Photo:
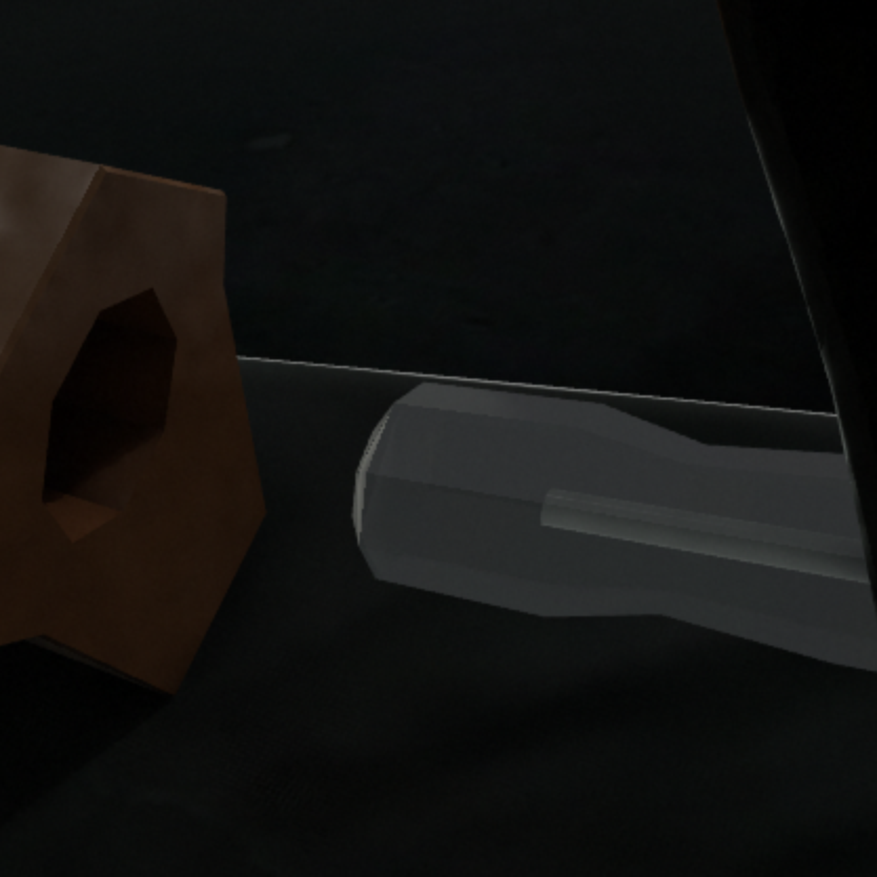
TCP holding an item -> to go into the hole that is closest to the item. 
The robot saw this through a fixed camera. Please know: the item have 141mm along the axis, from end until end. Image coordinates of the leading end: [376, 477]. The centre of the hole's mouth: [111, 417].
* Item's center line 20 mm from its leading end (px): [627, 520]
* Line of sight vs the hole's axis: 64 degrees
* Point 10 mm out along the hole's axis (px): [212, 446]
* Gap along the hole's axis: 22.7 mm
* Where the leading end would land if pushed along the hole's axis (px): [141, 410]

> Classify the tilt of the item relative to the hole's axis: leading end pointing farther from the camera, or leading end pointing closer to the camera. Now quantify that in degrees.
2 degrees farther

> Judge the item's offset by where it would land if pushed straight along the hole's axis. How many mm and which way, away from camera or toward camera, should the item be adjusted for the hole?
5.5 mm toward the camera.

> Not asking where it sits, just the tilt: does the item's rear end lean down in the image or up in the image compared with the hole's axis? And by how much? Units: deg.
6 degrees up

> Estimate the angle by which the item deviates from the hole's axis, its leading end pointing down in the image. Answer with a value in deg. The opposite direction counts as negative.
6
